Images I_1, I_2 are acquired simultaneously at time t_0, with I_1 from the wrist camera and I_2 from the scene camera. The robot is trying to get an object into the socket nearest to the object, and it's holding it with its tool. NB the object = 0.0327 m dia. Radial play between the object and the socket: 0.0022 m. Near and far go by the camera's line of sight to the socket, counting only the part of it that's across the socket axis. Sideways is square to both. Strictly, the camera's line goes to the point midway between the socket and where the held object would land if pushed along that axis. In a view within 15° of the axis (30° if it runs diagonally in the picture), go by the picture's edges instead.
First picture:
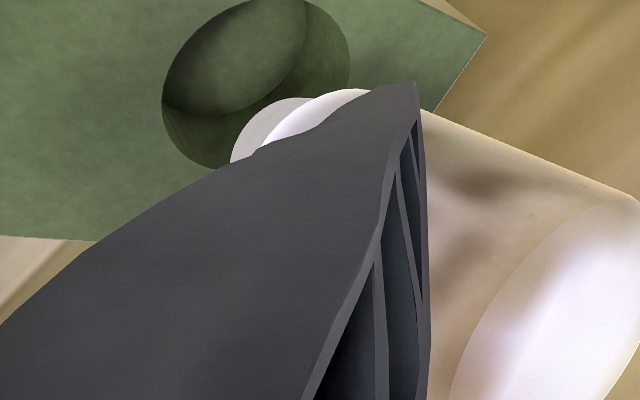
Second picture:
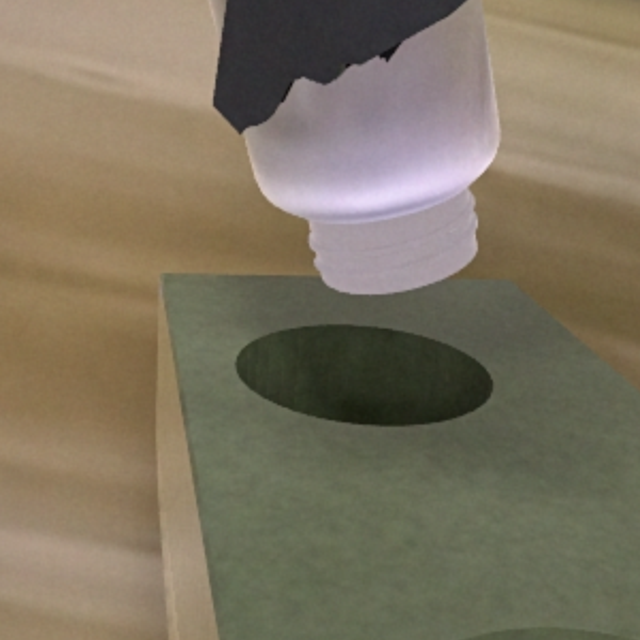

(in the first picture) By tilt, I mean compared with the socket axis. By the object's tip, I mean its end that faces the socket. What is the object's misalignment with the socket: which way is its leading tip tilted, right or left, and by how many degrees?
Left, 14 degrees
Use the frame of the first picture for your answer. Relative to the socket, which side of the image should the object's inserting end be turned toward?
Right
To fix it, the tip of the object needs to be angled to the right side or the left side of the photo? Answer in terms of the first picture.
It needs to be angled to the right side.
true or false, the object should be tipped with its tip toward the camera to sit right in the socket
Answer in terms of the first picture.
true
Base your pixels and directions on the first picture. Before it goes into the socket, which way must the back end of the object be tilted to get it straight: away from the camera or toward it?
The back end must be tilted 12° away from the camera.
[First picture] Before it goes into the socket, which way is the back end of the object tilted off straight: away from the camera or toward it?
The back end is tilted 12° toward the camera.
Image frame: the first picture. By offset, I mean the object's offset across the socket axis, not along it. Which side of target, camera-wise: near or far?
Far.
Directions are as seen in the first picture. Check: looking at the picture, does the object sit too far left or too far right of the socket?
Too far left
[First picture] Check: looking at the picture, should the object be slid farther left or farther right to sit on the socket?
Farther right
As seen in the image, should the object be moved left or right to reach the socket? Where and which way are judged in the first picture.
Right
